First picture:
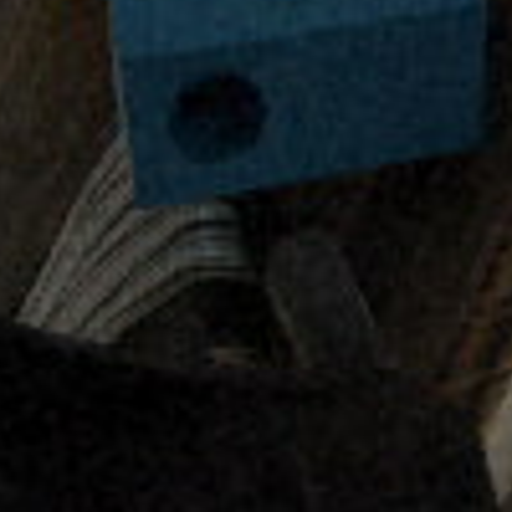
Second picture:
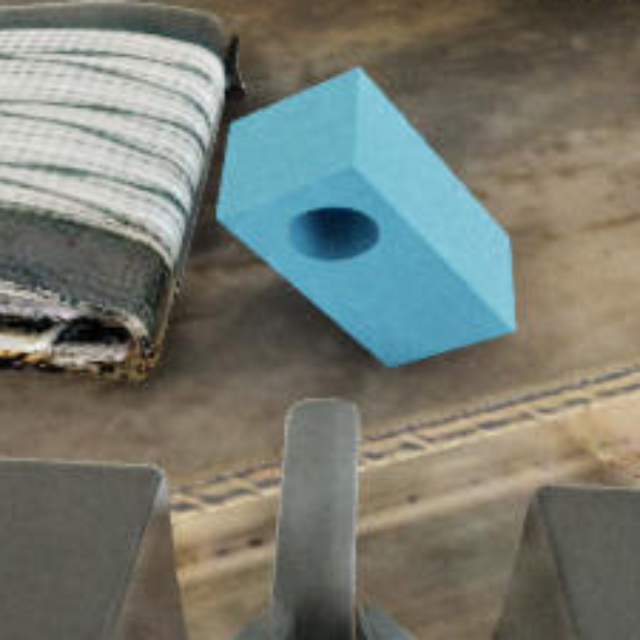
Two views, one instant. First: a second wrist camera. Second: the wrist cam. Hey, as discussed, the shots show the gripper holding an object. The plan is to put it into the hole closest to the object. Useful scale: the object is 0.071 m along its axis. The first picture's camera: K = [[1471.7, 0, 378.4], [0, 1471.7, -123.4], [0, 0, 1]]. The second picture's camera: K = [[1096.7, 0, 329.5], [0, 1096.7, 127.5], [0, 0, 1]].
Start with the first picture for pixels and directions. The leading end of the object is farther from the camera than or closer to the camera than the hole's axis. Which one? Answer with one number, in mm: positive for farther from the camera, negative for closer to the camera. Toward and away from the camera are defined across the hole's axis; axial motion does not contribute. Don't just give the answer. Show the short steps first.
The first picture: leading end at [296, 255], hole at [217, 118]
The second picture: leading end at [323, 405], hole at [332, 234]
Let g be the gap along the axis, d the offset away from the first picture's camera, and s the offset to the right in the first picture
s ≈ 4.9 mm
In the first picture it looks 20.5 mm out along the axis: 0.6 g + 0.8 d - 0.01 s = 20.5
In the second picture it looks 0.4 mm across the axis (right is positive): -0.69 d + 0.73 s = 0.4
Solving: g = 28.1 mm, d = 4.6 mm
So: 4.6
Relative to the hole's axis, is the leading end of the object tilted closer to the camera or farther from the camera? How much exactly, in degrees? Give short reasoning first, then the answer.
If it were straight, the object would be seen about 43° from end-on
It's seen about 50° from end-on
Its tail end leans 50 - 43 = 7° farther from the camera, so its leading end points closer to the camera
So: 7° closer
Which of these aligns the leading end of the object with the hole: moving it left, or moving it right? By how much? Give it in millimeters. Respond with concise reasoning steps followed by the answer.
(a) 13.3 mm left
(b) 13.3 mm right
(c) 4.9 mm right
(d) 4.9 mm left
Leading end at [296, 255], hole at [217, 118]
Gap along the axis ≈ 28.2 mm
Pushed straight in, it lands at [255, 131]
Its miss has a component of 33.0 px right
Scale that way ≈ 6.77 px/mm
Offset = 33.0 / 6.77 = 4.9 mm
So: d
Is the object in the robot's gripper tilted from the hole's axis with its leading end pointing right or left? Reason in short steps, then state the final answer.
Leading end at [296, 255]
10 mm back along its center line: [322, 309]
If it were straight, that would be at [313, 307]
The difference has a component of 8.8 px right
At about 7.86 px/mm, that's 8.8 / 7.86 = 1.1 mm
Its tail end leans asin(1.1 / 10) = 6° that way, so its leading end points left
So: left
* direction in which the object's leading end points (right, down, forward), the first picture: [-0.39, -0.50, 0.78]
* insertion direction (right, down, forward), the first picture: [-0.26, -0.44, 0.86]
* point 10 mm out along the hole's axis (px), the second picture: [329, 283]
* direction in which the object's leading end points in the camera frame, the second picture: [0.05, -0.83, 0.55]
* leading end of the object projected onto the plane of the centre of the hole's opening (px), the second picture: [333, 257]
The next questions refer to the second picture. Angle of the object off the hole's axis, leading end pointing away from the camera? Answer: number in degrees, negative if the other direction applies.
-9
